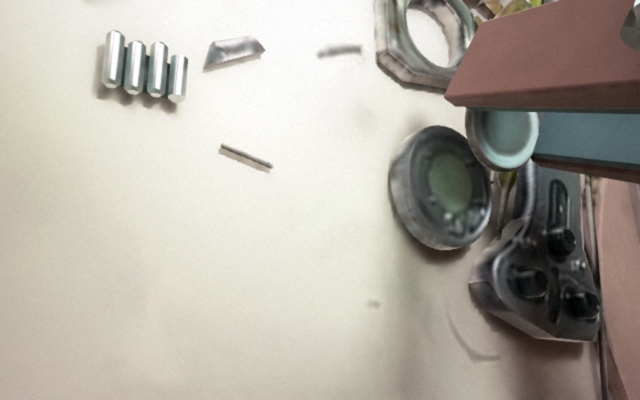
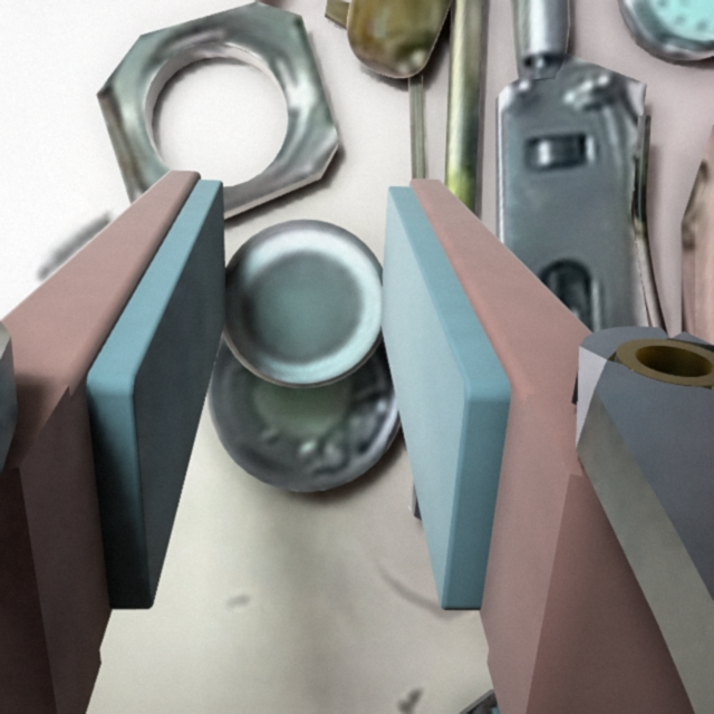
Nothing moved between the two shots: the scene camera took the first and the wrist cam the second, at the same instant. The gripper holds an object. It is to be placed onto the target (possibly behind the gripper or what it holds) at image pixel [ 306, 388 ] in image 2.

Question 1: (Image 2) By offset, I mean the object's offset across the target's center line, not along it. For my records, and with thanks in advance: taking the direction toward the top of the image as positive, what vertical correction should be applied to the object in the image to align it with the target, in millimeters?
-12.8 mm

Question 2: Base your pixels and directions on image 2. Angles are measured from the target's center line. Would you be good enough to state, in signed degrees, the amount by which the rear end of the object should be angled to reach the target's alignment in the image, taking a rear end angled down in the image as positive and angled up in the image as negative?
-13.0°
